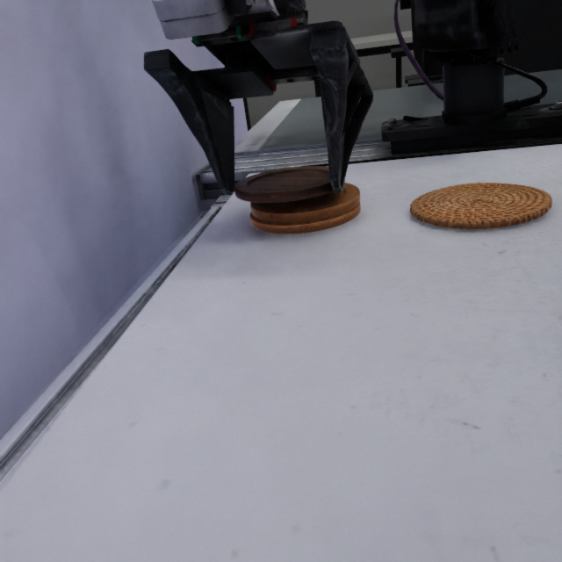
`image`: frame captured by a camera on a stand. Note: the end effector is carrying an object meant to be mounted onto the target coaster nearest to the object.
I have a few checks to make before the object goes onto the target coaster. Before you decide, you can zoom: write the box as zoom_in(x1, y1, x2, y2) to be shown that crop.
zoom_in(170, 70, 450, 350)
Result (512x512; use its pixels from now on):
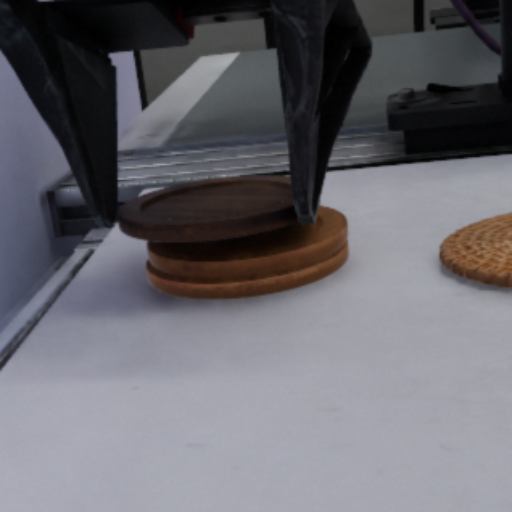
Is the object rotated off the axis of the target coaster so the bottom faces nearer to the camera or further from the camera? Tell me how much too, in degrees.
Nearer, 1 degree
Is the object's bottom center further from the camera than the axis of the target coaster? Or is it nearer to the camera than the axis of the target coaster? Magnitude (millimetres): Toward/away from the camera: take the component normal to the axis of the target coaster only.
Hard to tell from this view: probably between 7.0 mm nearer and 5.0 mm further. I'd look again from closer, or from another side.
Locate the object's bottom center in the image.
(219, 214)
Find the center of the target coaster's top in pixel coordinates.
(245, 229)
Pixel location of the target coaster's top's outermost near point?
(250, 259)
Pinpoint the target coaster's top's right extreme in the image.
(347, 216)
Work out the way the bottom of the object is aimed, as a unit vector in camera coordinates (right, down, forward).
[0.12, 0.92, 0.37]
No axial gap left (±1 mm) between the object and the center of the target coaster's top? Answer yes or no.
No
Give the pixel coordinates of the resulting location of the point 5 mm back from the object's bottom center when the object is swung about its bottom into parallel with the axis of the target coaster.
(218, 204)
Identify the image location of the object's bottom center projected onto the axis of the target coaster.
(243, 213)
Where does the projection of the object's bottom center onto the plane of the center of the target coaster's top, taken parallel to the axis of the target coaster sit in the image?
(221, 231)
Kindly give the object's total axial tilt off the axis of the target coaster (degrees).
1 degree
